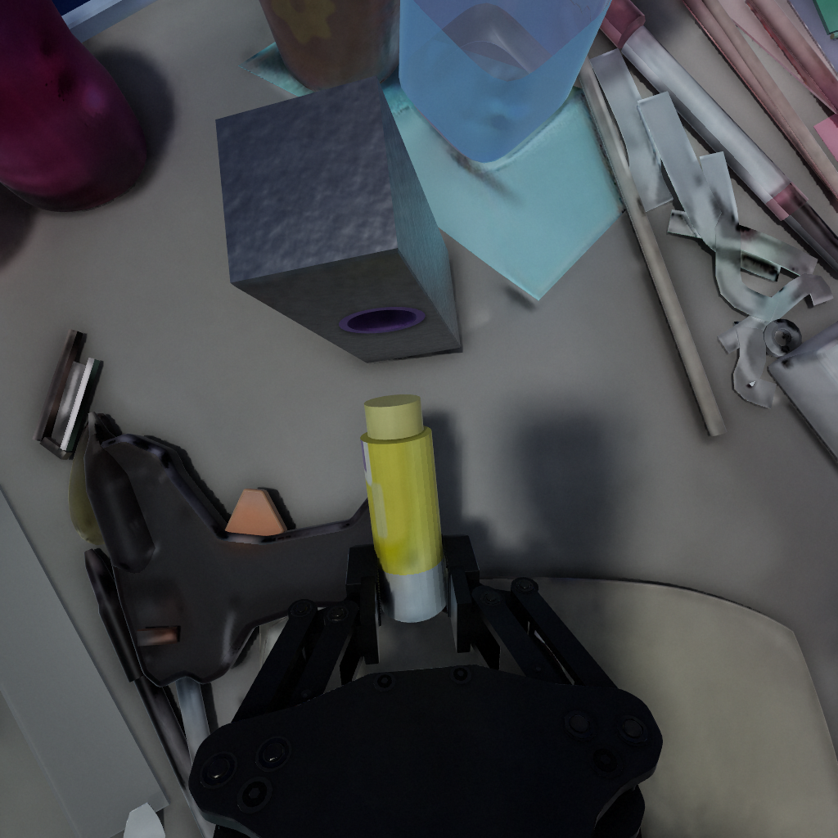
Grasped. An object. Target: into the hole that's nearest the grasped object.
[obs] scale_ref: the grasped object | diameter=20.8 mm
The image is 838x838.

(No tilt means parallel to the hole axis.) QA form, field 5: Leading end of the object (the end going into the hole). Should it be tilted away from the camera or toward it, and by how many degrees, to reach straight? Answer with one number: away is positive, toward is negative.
19°
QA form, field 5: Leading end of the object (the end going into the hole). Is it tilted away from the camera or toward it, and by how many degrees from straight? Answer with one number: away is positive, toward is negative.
-19°
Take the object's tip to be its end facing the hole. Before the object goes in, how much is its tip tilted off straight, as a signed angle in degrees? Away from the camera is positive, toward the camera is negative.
-19°
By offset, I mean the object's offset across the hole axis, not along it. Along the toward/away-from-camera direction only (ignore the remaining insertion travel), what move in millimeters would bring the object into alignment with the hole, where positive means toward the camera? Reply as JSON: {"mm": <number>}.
{"mm": -10.8}
